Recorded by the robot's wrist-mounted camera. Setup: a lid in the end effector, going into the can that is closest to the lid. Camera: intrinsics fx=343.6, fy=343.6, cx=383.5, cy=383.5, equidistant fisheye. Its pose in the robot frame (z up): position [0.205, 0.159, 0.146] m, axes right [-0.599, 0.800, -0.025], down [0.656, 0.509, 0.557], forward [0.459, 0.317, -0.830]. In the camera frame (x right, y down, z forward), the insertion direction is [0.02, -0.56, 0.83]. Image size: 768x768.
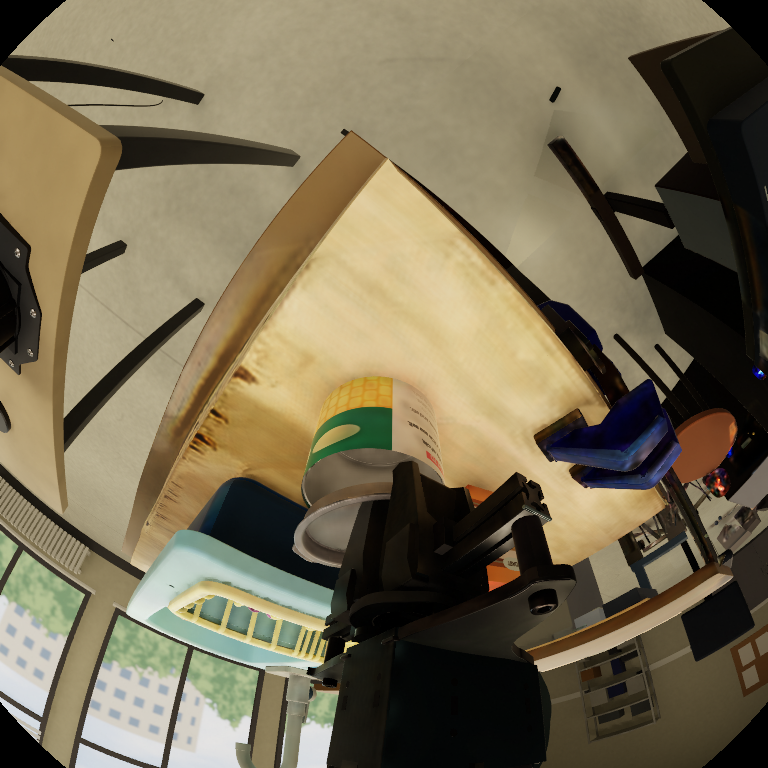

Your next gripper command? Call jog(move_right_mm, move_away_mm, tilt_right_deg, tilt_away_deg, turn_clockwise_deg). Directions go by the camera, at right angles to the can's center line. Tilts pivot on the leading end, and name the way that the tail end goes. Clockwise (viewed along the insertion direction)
jog(0.5, -1.0, -11, -3, 0)

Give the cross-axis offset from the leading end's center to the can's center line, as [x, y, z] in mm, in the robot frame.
[-1.1, -0.2, 0.0]

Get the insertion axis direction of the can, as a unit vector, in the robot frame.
[0.00, 0.00, -1.00]

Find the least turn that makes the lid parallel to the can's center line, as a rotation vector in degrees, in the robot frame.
[11, 4, 0]

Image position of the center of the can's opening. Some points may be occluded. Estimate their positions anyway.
(373, 496)

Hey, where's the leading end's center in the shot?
(370, 520)

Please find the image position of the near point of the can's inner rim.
(376, 447)

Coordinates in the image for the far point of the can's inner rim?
(371, 531)

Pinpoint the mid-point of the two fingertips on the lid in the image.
(411, 487)

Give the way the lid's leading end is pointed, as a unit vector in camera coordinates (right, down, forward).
[-0.17, -0.60, 0.78]

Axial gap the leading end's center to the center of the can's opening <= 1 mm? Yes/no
no

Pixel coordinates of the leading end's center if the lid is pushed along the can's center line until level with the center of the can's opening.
(372, 497)

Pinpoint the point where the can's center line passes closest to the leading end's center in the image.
(372, 519)
